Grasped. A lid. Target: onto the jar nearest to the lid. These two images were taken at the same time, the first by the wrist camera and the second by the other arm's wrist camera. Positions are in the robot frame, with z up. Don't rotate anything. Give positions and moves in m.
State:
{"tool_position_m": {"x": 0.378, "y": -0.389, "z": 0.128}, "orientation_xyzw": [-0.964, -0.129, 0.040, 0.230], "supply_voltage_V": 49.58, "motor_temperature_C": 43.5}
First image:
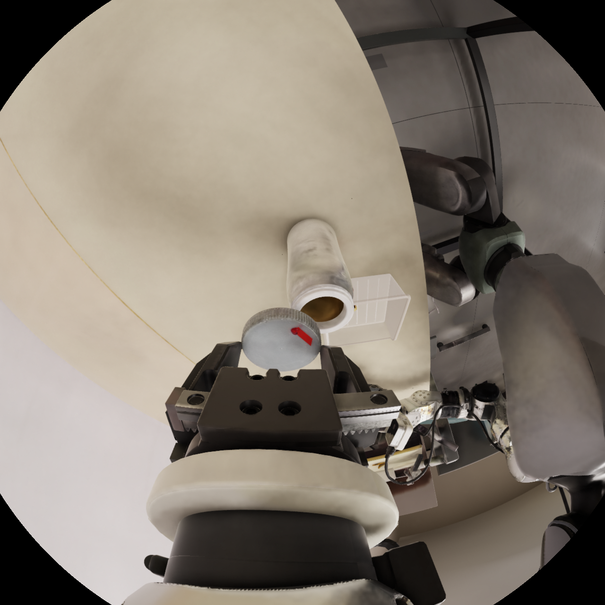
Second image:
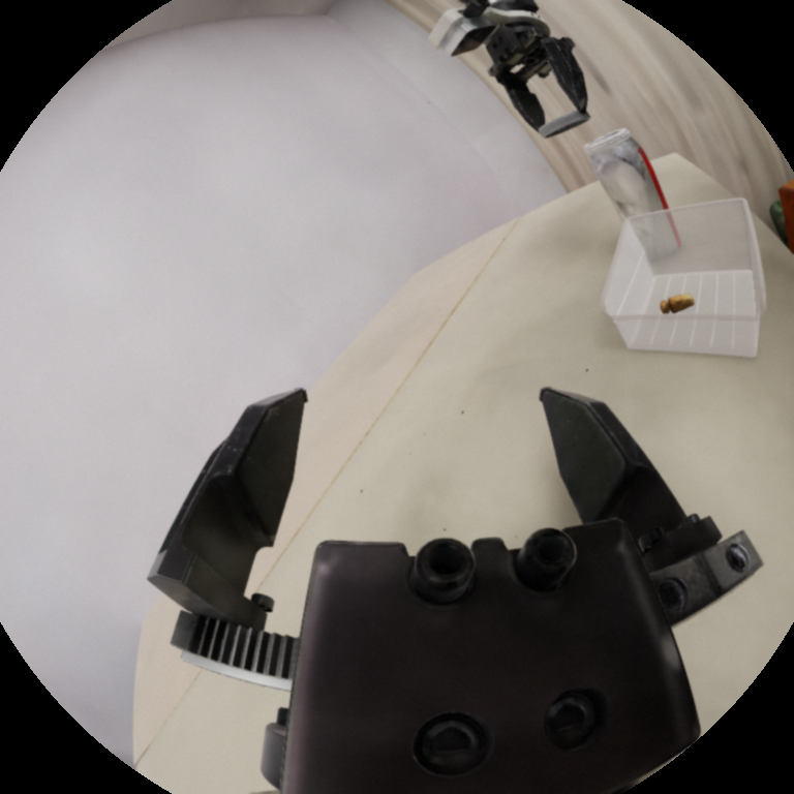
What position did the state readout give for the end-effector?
{"x": 0.378, "y": -0.389, "z": 0.128}
